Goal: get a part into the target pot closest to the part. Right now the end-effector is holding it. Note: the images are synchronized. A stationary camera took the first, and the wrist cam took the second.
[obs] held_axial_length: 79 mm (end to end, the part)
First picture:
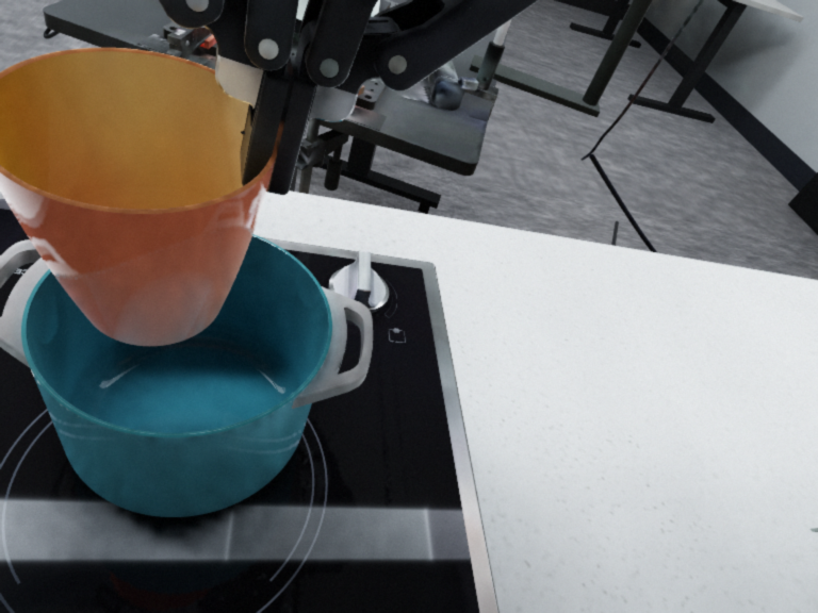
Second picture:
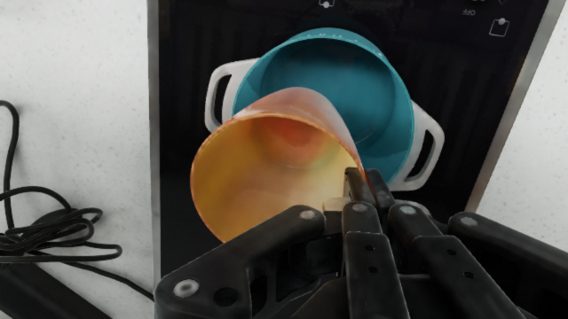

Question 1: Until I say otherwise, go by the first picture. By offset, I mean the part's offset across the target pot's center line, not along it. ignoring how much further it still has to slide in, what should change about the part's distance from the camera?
make it closer

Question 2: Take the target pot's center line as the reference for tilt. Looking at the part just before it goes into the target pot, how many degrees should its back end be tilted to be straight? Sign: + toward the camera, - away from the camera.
-4°

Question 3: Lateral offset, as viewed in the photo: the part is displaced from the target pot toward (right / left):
Left
